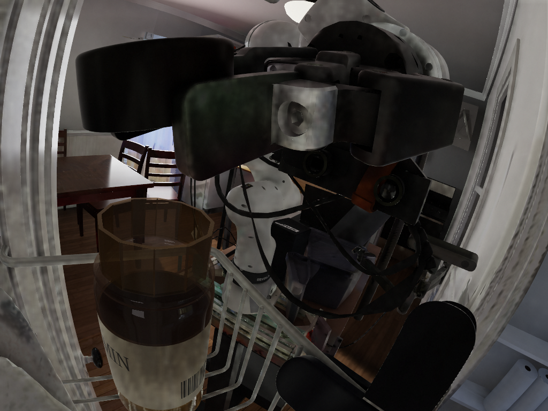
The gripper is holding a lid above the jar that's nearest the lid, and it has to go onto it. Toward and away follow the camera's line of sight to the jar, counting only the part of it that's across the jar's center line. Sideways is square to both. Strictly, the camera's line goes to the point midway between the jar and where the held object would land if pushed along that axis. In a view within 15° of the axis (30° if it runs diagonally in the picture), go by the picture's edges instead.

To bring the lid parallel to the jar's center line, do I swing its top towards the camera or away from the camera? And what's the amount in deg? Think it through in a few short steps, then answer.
If it were straight, the lid would be seen about 87° from end-on
It's seen about 80° from end-on
Its top leans 87 - 80 = 7° towards the camera, so its lower end points away from the camera
Final answer: 7° away
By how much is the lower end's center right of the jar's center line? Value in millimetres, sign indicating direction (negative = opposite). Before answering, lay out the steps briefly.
Lower end at (157, 110), jar at (156, 218)
Gap along the axis ≈ 33.0 mm
Pushed straight on, it lands at (146, 215)
Its miss has a component of 10.0 px left
Scale that way ≈ 3.05 px/mm
Offset = 10.0 / 3.05 = 3.3 mm
Final answer: -3.3
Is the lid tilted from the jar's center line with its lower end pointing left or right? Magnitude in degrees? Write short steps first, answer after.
Lower end at (157, 110)
10 mm back along its center line: (155, 77)
If it were straight, that would be at (163, 77)
The difference has a component of 8.1 px left
At about 3.42 px/mm, that's 8.1 / 3.42 = 2.4 mm
Its top leans asin(2.4 / 10) = 14° that way, so its lower end points right
Final answer: 14° right
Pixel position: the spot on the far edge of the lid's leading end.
(158, 99)
